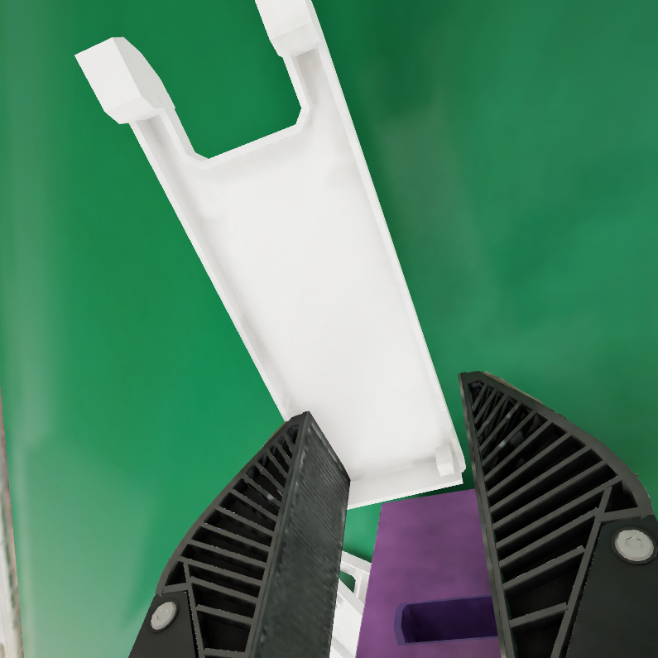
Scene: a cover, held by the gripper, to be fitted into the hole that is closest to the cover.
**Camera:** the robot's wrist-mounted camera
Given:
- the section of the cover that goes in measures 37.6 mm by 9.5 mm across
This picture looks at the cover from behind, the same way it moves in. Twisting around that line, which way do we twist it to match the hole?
Clockwise.
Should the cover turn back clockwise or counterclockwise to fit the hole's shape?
clockwise
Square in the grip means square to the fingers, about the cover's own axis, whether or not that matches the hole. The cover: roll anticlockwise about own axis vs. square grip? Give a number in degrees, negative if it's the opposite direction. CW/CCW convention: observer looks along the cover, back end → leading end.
3
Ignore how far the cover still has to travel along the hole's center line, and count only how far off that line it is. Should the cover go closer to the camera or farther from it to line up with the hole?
Closer
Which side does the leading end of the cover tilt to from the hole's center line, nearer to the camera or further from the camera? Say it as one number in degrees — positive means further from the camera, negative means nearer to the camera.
3
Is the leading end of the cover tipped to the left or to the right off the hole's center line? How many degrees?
1 degree right
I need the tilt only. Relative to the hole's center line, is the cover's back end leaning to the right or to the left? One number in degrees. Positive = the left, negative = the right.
1
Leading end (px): (395, 485)
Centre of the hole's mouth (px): (473, 617)
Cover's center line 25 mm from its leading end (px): (362, 408)
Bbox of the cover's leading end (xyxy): [327, 457, 465, 512]
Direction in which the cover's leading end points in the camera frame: [0.33, 0.85, 0.42]
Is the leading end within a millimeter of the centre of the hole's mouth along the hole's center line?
No
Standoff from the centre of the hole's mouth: 35.9 mm
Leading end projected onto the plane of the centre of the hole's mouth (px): (432, 582)
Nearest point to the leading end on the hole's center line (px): (436, 512)
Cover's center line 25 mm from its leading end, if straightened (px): (364, 404)
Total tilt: 4 degrees
